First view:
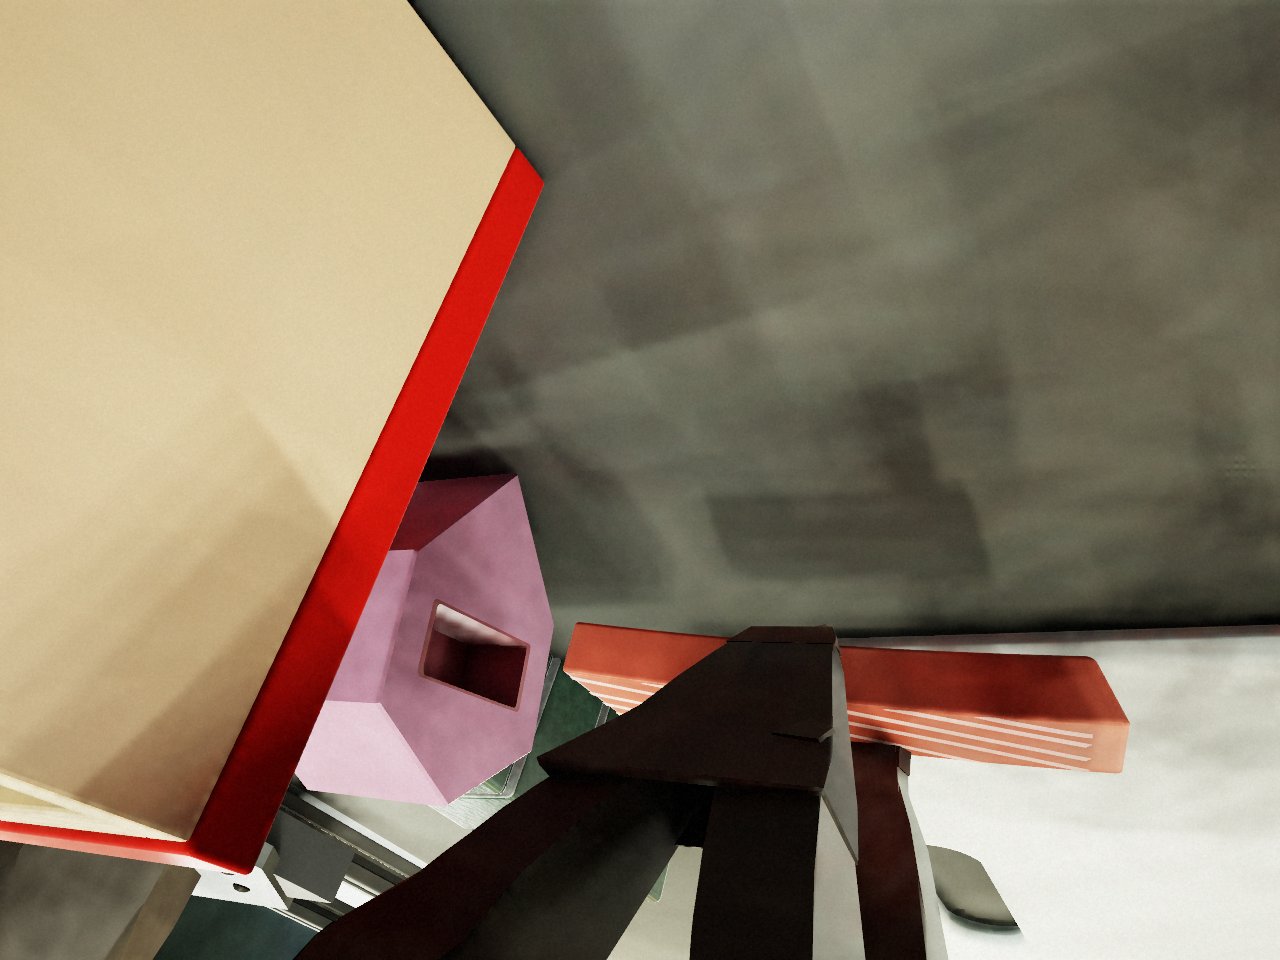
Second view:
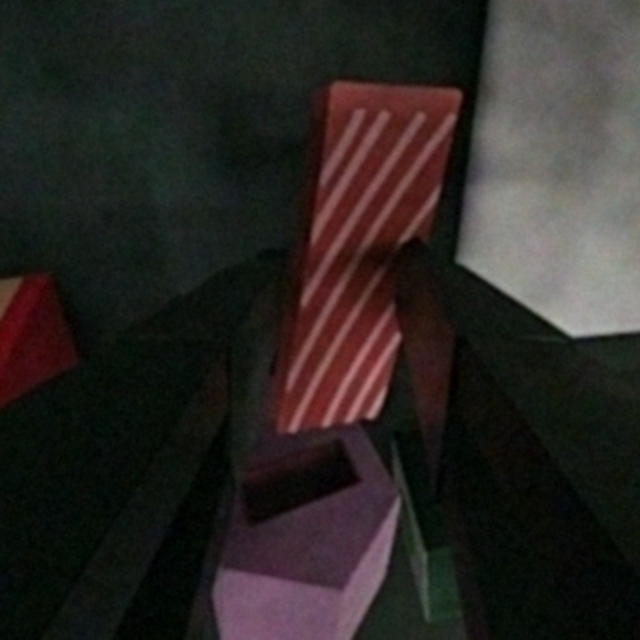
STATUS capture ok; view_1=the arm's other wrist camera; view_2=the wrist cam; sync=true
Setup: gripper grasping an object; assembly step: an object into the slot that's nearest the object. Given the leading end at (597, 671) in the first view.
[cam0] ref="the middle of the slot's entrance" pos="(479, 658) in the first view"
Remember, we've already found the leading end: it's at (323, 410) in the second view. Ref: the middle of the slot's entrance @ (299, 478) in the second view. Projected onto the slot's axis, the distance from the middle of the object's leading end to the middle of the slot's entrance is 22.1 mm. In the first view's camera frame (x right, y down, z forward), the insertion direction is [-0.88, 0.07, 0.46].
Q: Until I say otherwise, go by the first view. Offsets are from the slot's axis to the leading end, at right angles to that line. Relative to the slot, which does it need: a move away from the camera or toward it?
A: toward
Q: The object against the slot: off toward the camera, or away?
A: away
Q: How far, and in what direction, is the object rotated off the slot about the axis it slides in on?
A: 6 degrees clockwise
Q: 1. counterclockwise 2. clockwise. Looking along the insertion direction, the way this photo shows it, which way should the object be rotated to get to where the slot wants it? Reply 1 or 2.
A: 1
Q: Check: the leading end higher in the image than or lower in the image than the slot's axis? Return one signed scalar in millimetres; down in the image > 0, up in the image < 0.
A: 1.5
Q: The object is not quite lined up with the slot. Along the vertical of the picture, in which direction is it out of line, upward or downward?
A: Downward
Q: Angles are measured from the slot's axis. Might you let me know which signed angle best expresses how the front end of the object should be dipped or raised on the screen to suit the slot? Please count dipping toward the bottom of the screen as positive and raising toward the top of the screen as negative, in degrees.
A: +3°
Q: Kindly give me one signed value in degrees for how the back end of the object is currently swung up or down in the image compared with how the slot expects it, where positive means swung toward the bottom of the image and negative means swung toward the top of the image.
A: +3°
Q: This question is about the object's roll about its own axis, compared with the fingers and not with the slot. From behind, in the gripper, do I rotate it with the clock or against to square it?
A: with
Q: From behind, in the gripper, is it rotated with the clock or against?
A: against
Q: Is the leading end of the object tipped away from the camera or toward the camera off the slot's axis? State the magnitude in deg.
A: Toward, 2 deg
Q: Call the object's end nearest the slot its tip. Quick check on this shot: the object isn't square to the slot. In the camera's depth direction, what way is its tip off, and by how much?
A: Toward the camera, 2°
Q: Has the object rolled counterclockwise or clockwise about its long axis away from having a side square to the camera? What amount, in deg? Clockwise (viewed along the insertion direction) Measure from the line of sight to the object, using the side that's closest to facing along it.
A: Clockwise, 17 deg
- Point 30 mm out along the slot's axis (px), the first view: (625, 662)
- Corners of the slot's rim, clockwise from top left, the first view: (438, 602), (527, 645), (515, 708), (421, 673)
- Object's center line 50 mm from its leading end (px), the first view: (897, 700)
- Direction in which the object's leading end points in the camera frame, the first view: [-0.90, 0.01, 0.44]
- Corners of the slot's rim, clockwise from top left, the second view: (238, 475), (338, 440), (359, 481), (252, 524)
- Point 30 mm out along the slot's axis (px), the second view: (306, 389)
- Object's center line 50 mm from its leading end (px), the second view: (360, 228)
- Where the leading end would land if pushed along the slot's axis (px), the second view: (317, 473)
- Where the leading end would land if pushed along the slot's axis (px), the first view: (493, 667)
